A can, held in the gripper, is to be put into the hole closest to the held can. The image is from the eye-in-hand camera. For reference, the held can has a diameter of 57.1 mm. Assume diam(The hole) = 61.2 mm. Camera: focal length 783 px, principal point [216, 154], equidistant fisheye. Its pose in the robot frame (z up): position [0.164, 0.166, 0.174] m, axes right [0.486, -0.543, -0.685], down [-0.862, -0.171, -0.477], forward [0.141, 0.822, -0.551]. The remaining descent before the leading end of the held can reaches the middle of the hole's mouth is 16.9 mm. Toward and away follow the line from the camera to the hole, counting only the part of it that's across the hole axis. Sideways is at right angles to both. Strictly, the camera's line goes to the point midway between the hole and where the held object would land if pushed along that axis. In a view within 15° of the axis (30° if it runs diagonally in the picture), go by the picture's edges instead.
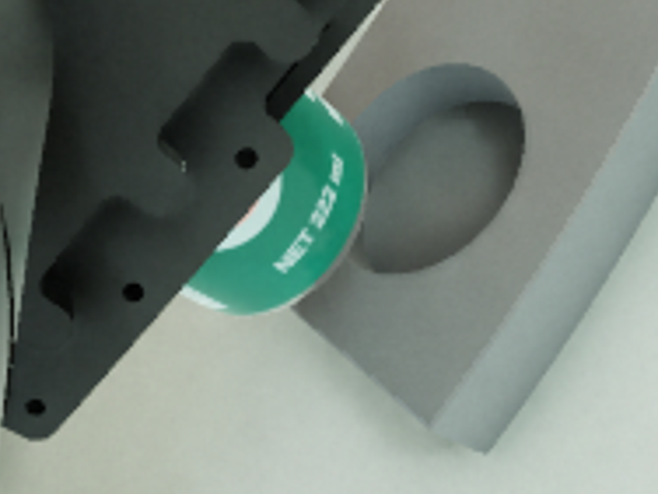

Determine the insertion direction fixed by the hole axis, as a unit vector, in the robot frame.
[0.00, 0.00, -1.00]
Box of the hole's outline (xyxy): [323, 63, 524, 274]

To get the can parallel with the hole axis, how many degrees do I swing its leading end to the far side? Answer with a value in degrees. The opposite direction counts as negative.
-1
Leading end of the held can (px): [288, 219]
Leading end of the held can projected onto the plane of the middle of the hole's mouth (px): [328, 247]
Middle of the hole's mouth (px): [417, 163]
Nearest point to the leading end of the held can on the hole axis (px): [381, 130]

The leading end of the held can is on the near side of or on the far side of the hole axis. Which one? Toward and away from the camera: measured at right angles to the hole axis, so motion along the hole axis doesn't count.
Far side

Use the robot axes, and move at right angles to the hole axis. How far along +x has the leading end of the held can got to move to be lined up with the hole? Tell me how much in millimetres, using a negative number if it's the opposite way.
28.6

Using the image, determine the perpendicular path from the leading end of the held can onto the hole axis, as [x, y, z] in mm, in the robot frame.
[28.6, -14.8, 0.0]

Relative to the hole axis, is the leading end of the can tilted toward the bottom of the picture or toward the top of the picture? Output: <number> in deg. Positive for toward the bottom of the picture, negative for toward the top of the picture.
0
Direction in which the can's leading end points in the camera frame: [0.69, 0.47, 0.56]
